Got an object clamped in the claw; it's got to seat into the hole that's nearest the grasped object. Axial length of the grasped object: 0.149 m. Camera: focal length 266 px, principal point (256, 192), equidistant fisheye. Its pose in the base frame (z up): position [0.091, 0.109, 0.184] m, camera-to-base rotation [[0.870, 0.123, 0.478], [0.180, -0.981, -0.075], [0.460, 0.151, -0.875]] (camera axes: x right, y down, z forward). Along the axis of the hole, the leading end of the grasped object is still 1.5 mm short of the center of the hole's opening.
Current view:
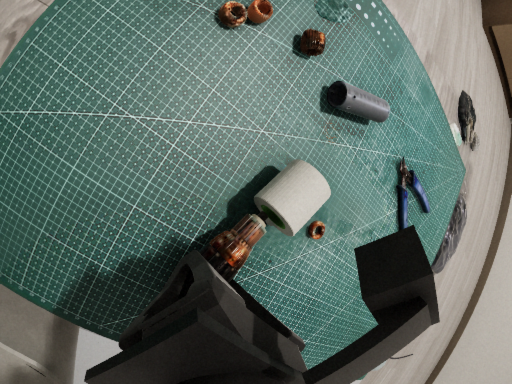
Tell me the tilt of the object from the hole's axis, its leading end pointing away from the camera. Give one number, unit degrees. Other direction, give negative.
-1

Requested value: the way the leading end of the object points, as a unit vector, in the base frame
[0.63, 0.78, 0.00]

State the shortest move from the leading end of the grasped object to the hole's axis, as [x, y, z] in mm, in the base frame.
[2.2, -1.9, 6.0]

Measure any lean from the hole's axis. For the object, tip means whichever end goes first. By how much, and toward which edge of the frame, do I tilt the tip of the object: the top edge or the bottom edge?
2° toward the bottom edge

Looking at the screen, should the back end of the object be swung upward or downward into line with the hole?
upward

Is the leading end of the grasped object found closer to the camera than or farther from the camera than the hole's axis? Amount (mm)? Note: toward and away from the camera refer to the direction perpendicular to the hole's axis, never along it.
Unclear from this view: probably between 0.0 mm and 13.0 mm farther. A closer look or another angle would help.
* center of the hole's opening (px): (273, 217)
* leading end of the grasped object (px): (265, 213)
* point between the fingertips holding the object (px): (205, 268)
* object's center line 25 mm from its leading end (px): (241, 238)
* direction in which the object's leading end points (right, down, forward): [0.69, -0.68, 0.24]
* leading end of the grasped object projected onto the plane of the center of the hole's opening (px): (266, 212)
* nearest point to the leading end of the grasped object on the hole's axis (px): (271, 218)
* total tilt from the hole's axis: 2 degrees
